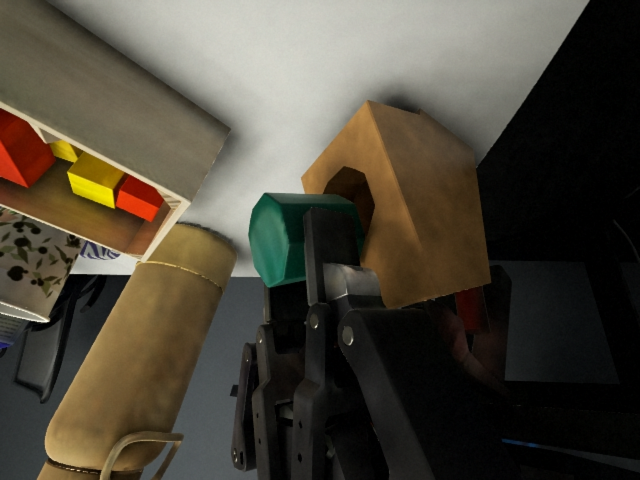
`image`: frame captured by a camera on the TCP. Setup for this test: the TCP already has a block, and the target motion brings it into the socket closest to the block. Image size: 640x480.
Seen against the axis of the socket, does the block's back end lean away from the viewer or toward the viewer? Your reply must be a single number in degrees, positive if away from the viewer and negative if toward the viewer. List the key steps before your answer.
If it were straight, the block would be seen about 52° from end-on
It's seen about 52° from end-on
Its back end leans 52 - 52 = 0°
So: 0

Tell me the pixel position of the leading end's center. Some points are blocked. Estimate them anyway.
(338, 235)

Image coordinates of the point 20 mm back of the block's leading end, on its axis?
(305, 237)

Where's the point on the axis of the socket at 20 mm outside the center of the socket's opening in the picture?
(311, 207)

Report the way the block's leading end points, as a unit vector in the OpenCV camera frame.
[0.82, -0.06, 0.57]

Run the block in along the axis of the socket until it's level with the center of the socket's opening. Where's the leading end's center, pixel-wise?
(343, 235)

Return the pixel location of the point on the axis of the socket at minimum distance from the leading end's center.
(339, 207)
